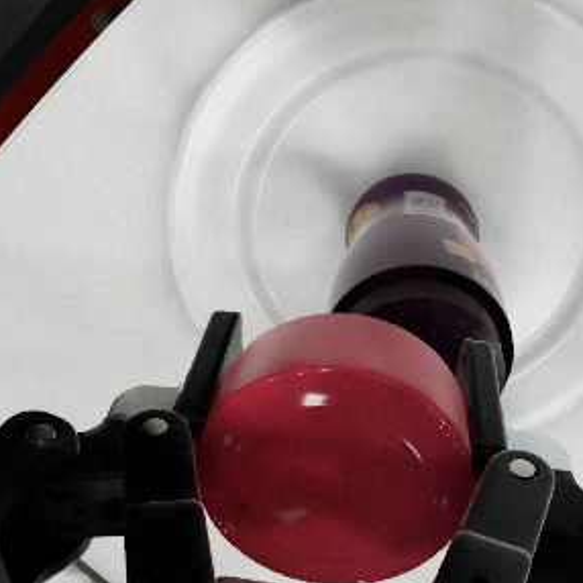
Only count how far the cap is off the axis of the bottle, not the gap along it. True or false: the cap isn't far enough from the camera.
True
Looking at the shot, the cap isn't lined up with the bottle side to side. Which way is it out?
Left
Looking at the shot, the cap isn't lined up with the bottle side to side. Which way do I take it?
Right
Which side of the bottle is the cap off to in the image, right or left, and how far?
Left, 16.3 mm
